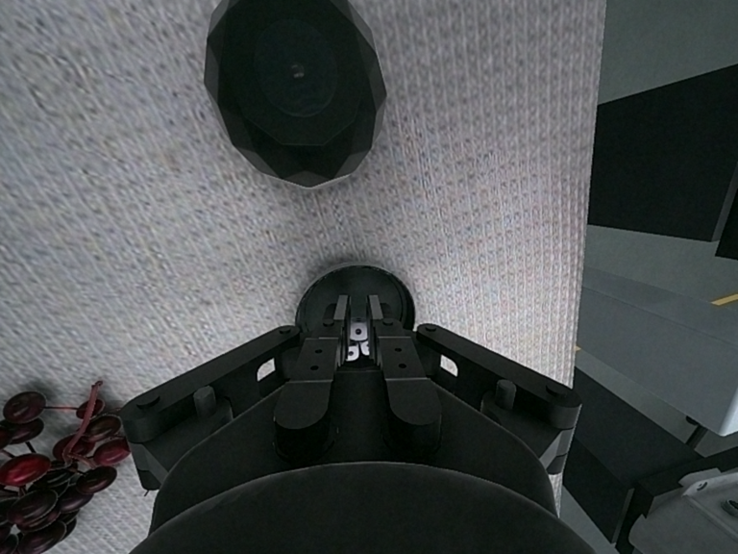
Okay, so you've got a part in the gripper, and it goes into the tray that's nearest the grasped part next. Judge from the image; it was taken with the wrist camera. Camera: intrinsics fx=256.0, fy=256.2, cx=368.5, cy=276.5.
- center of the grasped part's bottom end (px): (358, 325)
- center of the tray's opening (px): (357, 323)
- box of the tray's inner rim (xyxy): [296, 267, 414, 372]
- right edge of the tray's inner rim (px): (413, 307)
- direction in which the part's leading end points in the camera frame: [-0.03, -0.15, 0.99]
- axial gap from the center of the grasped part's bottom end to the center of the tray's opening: 1.4 mm
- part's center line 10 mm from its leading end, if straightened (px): (360, 333)
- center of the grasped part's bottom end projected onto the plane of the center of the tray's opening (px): (358, 324)
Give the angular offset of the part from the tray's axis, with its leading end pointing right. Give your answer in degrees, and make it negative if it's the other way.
+6
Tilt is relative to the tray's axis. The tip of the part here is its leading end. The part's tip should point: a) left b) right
a
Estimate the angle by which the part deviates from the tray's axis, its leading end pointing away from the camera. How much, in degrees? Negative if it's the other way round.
+12
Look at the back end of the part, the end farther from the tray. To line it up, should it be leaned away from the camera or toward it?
Away
